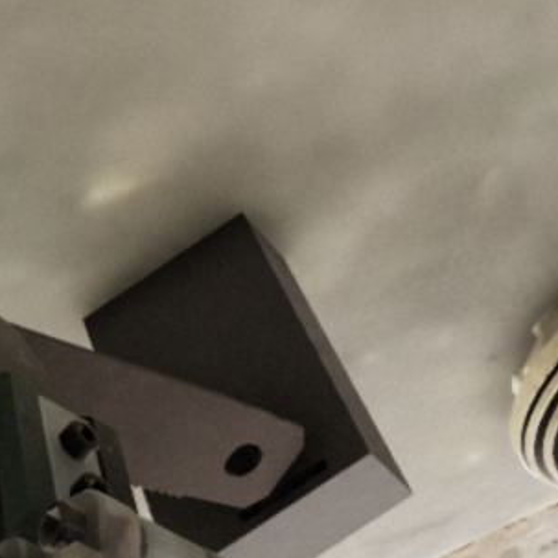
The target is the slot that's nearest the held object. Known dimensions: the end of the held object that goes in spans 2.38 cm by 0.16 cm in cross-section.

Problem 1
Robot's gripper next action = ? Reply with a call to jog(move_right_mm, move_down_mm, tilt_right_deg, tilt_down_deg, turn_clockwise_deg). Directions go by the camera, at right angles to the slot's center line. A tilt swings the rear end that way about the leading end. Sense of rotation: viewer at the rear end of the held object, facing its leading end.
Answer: jog(-2.6, 3.2, 10, -8, 14)
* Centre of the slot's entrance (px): (282, 491)
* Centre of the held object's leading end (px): (283, 469)
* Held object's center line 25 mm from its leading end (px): (221, 452)
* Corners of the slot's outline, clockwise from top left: (236, 515), (323, 458), (328, 467), (241, 524)
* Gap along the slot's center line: 0.0047 m
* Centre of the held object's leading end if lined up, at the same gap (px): (274, 485)
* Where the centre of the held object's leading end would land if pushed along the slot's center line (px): (291, 475)
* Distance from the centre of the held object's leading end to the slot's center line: 0.0041 m
